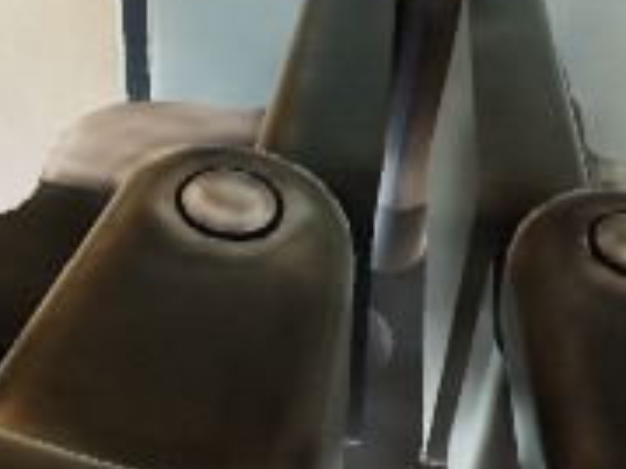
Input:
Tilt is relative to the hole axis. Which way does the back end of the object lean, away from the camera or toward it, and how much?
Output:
Away from the camera, 13 degrees.
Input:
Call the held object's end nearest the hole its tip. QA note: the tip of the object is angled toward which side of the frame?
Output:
Left
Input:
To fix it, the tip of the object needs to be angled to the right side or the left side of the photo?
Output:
It needs to be angled to the right side.
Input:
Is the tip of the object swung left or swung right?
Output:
It's swung left.
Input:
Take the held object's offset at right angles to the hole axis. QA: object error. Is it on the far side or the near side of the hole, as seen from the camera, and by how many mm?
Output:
Far side, 2 mm
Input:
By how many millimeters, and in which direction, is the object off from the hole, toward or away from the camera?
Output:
2 mm away from the camera
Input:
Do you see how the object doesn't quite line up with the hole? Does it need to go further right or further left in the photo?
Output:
It needs to go further left.
